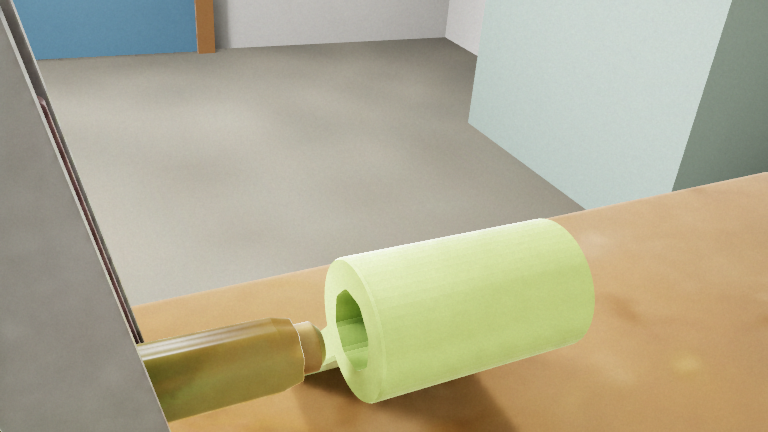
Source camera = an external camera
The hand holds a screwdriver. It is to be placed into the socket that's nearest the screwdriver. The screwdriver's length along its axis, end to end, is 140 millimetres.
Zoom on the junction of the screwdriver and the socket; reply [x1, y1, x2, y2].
[140, 162, 410, 432]
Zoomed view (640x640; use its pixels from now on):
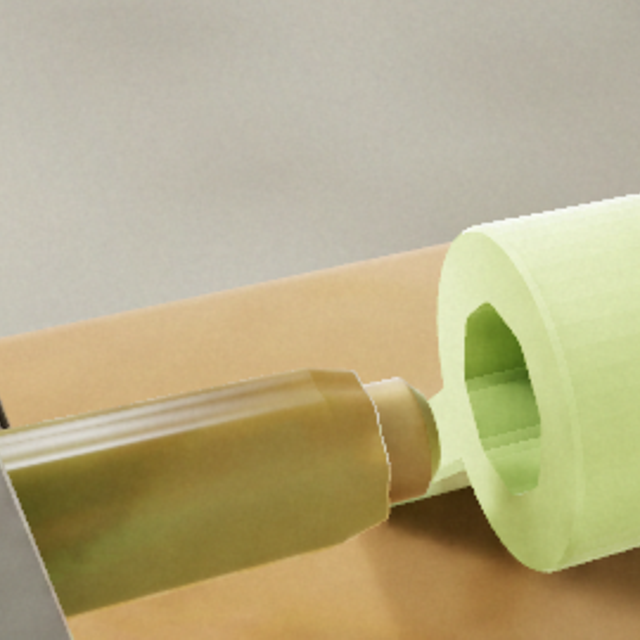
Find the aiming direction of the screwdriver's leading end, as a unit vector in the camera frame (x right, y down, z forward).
[0.89, -0.14, 0.43]
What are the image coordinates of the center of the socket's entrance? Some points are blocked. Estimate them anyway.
(500, 399)
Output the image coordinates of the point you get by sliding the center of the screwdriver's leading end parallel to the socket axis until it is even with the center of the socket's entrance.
(499, 414)
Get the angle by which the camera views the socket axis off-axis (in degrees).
70
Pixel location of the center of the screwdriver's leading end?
(425, 432)
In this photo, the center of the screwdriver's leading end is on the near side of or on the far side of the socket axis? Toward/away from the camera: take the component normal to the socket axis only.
far side
